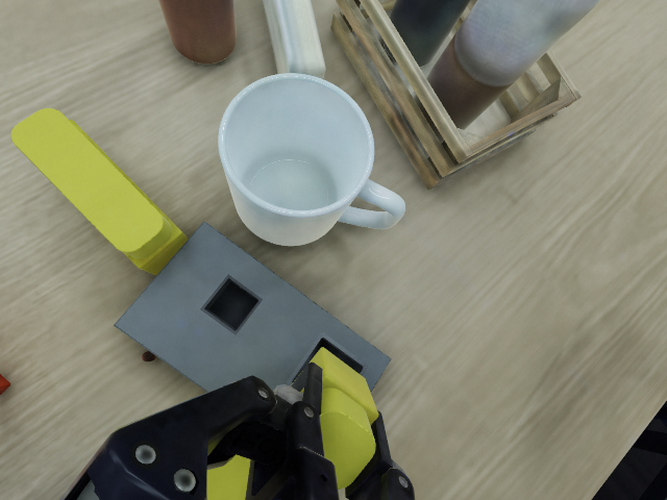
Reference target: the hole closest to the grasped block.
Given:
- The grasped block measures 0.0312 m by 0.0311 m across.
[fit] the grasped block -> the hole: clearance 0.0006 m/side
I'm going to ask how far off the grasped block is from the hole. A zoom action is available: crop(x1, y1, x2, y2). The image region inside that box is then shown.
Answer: crop(270, 290, 460, 480)
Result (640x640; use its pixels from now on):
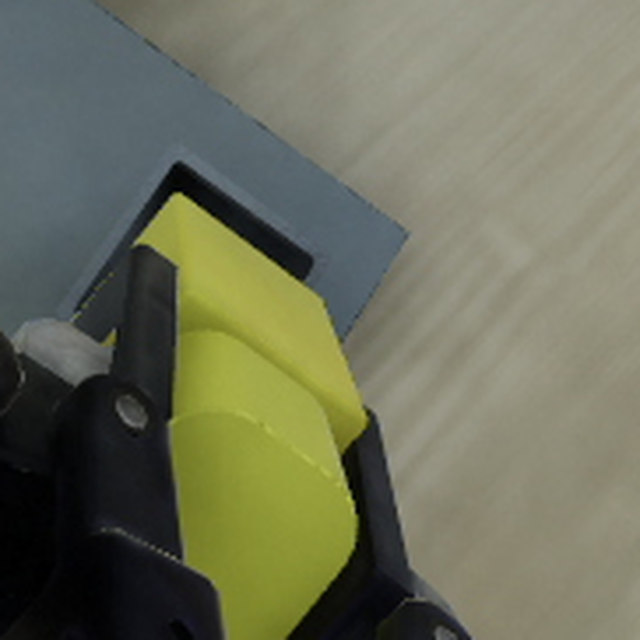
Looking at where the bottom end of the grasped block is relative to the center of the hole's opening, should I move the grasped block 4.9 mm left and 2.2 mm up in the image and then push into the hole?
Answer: Not yet. That move goes the wrong way. Swing the grasped block's tail end 6° right and 15° up in the image, pivoting on its leading end. Shift the grasped block 4.9 mm right and 2.2 mm up in the image. Then push it straight in.
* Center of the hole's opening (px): (197, 285)
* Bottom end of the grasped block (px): (191, 320)
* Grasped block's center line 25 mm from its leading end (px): (201, 396)
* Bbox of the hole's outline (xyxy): [71, 158, 317, 416]
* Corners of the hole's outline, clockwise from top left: (177, 158), (317, 260), (217, 416), (71, 311)
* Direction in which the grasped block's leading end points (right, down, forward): [-0.08, -0.07, 0.99]
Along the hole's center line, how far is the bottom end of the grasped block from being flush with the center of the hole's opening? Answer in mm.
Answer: Can't tell exactly when looking along the axis: probably 17 to 41 mm. A look from the side would settle it.
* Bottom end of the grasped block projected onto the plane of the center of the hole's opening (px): (170, 298)
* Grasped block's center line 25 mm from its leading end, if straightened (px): (221, 350)
